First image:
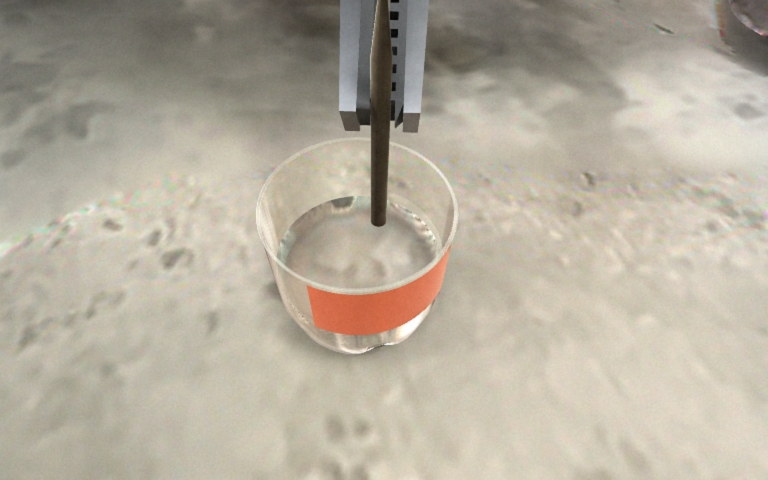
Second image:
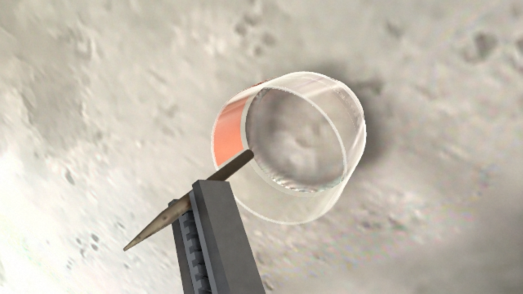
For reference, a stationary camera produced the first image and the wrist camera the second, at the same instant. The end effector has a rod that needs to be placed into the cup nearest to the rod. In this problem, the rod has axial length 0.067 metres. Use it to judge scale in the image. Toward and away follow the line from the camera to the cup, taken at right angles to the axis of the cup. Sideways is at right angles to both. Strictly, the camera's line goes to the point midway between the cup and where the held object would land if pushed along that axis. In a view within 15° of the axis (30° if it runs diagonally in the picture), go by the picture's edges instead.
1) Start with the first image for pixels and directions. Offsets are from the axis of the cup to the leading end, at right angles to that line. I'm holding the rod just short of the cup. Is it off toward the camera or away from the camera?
It's off toward the camera.
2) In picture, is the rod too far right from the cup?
Yes
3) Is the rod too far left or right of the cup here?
right
